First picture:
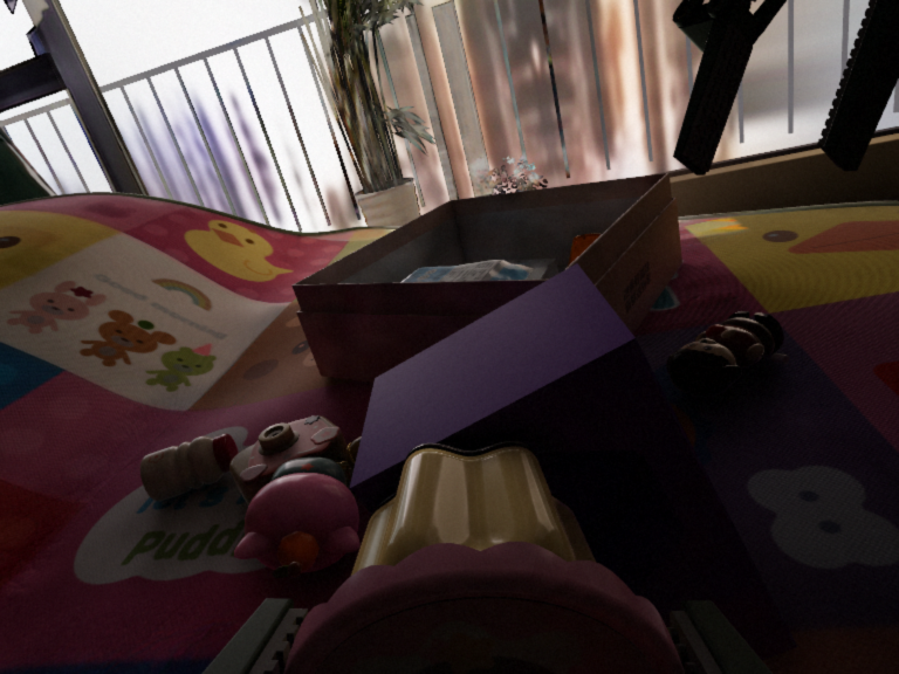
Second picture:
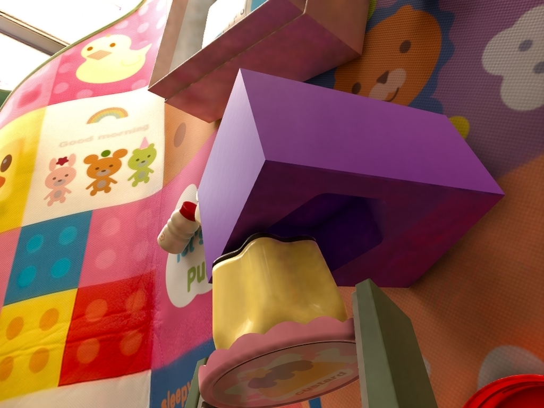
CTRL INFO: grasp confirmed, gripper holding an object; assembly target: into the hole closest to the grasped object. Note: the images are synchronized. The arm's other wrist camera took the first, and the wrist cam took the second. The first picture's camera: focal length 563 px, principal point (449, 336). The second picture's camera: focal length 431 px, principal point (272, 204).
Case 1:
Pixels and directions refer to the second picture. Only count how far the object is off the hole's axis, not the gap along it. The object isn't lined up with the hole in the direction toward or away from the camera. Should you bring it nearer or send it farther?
Nearer

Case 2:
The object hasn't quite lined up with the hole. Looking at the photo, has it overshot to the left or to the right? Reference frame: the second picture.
It has overshot to the left.

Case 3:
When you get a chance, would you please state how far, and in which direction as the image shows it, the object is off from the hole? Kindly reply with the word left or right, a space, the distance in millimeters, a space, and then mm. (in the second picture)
left 23.3 mm

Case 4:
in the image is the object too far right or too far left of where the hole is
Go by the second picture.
too far left
